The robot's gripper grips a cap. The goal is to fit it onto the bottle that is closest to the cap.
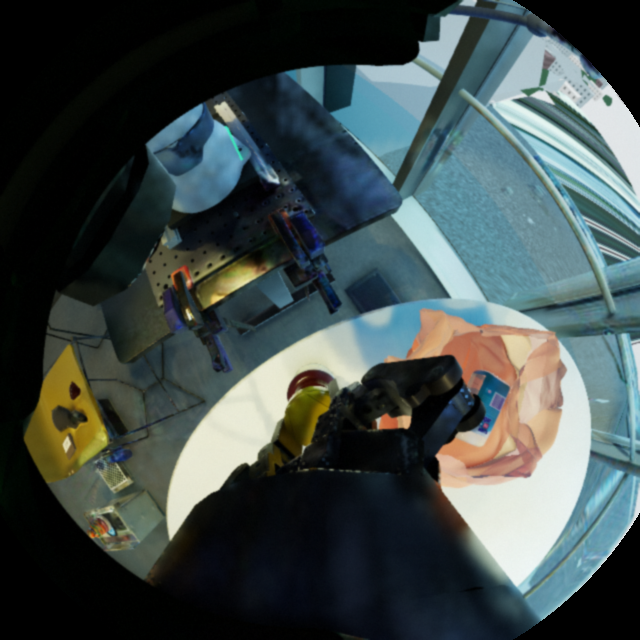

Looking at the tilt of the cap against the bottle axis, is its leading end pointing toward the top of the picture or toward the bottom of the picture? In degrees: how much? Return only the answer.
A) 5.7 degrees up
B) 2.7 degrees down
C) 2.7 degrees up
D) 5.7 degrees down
A
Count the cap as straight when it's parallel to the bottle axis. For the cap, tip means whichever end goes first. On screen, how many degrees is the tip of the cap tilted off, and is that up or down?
5.7°, up
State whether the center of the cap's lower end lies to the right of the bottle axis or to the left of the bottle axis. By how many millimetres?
right, 0.4 mm
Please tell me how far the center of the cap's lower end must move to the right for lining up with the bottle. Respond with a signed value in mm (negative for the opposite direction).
-0.4
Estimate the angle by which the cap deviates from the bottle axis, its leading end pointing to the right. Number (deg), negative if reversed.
-1.6
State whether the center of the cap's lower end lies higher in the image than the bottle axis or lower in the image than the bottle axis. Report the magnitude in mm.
lower, 0.3 mm
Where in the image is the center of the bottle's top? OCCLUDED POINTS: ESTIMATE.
(314, 403)
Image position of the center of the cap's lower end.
(314, 413)
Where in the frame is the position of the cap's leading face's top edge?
(314, 385)
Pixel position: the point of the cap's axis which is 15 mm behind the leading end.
(315, 421)
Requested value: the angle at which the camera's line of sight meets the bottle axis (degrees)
13.3 degrees
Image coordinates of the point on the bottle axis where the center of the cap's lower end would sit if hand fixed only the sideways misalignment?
(314, 412)
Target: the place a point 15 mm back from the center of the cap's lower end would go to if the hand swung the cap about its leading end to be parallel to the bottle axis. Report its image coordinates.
(315, 419)
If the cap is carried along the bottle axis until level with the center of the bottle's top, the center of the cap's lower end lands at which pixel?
(314, 403)
